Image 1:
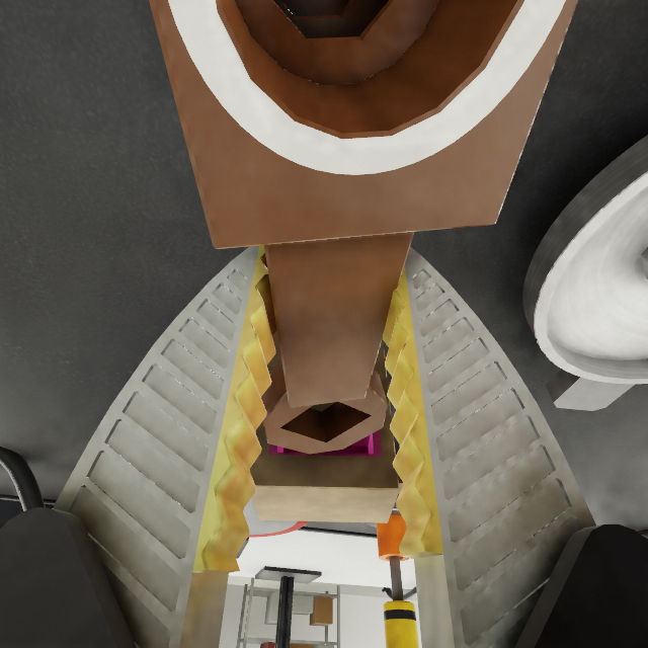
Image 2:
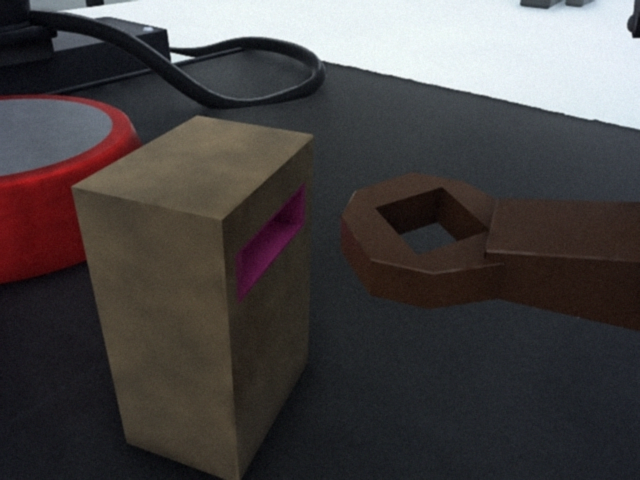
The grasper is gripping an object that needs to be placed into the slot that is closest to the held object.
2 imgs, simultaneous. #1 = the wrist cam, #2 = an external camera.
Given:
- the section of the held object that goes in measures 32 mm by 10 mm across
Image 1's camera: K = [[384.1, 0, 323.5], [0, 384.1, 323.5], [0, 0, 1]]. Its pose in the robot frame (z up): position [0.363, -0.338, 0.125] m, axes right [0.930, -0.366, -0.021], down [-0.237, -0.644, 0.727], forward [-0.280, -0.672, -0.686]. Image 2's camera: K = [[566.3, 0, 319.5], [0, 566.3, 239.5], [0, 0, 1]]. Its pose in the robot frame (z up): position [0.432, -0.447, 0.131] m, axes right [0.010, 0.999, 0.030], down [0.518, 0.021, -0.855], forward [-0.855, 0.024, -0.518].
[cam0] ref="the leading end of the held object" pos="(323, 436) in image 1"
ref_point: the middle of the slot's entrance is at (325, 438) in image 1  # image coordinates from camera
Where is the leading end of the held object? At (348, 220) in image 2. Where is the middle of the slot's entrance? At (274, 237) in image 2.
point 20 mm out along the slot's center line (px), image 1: (325, 408)
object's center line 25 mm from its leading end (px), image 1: (323, 390)
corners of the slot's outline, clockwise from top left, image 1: (280, 423), (371, 424), (373, 454), (276, 452)
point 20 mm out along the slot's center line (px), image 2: (354, 255)
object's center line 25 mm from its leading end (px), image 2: (461, 243)
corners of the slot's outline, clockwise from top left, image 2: (301, 188), (300, 226), (243, 294), (241, 252)
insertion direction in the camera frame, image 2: [-0.94, -0.21, 0.29]
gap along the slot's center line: 17.8 mm
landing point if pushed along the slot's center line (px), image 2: (274, 205)
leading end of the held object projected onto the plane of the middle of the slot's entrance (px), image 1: (324, 461)
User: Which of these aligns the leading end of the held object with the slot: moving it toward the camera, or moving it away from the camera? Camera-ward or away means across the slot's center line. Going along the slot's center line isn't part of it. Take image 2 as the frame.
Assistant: away
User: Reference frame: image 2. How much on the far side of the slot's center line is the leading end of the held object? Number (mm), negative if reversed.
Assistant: -4.2
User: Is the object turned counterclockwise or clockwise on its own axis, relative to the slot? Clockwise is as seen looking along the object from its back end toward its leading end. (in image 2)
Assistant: counterclockwise
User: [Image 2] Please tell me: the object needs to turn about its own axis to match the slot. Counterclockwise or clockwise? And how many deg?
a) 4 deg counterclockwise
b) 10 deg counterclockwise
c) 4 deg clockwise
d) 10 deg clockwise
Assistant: d
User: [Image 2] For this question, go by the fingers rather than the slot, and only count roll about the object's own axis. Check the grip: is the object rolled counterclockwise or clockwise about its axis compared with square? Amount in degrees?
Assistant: 10 deg counterclockwise
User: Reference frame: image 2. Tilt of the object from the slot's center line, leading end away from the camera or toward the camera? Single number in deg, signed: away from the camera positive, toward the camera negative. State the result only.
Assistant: 0
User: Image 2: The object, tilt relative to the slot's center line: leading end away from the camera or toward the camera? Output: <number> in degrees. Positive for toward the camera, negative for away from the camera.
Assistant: 0
